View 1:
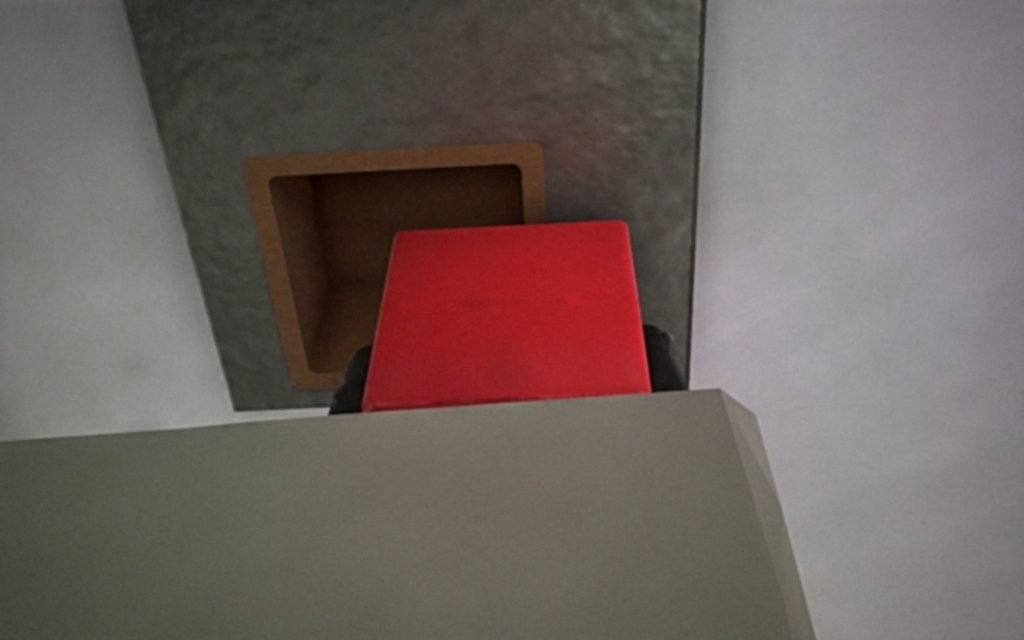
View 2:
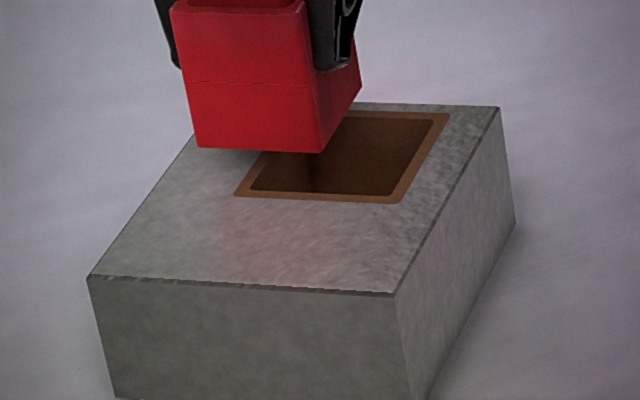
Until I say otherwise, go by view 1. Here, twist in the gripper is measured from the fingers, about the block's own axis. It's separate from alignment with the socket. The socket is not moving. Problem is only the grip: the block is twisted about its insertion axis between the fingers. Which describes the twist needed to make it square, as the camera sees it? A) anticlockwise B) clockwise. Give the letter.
A

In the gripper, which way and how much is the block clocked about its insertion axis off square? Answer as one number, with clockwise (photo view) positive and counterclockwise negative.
2°

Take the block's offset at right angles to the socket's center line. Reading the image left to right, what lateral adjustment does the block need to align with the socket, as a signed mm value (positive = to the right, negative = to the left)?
-16.1 mm

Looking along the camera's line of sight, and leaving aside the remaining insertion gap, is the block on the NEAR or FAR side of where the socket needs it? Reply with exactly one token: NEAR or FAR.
FAR

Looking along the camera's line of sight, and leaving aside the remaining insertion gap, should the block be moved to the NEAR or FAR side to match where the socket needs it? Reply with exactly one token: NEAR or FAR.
NEAR

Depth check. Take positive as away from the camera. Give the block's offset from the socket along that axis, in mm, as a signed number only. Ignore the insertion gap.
+1.2
